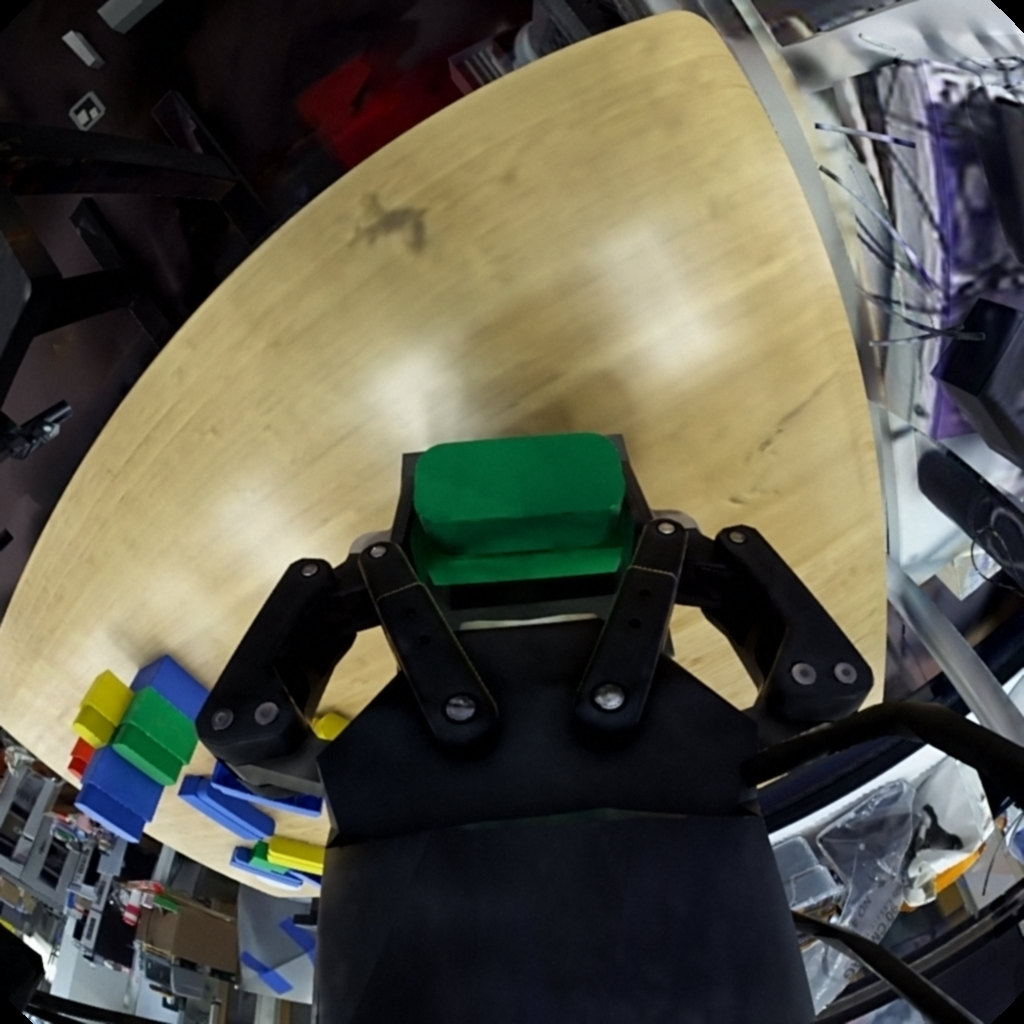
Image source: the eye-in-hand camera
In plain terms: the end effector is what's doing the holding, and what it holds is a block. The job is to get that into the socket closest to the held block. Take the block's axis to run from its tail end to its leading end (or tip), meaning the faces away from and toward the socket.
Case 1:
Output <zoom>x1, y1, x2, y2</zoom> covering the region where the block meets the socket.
<zoom>370, 320, 750, 700</zoom>
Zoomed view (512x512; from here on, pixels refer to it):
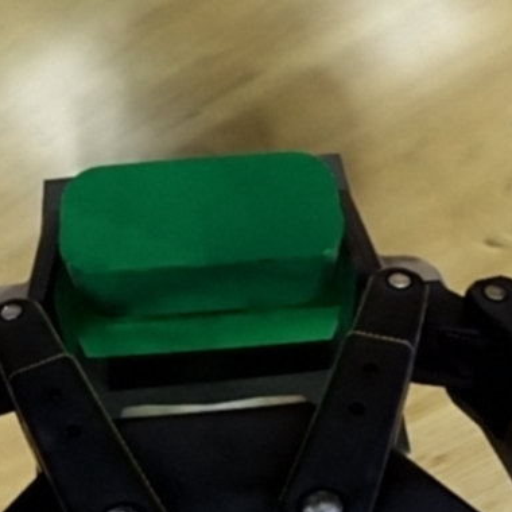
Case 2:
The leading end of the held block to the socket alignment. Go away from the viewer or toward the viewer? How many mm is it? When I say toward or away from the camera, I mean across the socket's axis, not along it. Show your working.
Leading end at (205, 294), socket at (217, 320)
Gap along the axis ≈ 13.4 mm
Pushed straight in, it lands at (206, 317)
Its miss has a component of 4.0 px away from the viewer
Scale that way ≈ 3.23 px/mm
Offset = 4.0 / 3.23 = 1.2 mm
Answer: toward, 1.2 mm
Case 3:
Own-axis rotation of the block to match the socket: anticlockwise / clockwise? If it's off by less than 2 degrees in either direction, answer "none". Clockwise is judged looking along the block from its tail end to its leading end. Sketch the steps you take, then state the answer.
Across its leading end, its midline runs from (86, 303) to (324, 285)
Matched to the socket, that would run from (86, 306) to (323, 282)
So it's rolled about 1° clockwise
Answer: none
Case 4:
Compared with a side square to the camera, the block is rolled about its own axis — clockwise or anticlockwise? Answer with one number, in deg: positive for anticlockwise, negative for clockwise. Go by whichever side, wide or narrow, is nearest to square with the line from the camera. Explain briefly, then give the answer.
Across its leading end, its midline runs from (86, 303) to (324, 285)
Square to the camera, that would run from (86, 302) to (324, 286)
So it's rolled about 0°
Answer: 0
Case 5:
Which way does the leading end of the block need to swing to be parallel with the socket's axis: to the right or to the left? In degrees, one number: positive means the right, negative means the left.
-1
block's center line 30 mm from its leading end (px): (201, 232)
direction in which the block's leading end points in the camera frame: [0.05, 0.51, 0.86]
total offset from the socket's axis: 3.1 mm
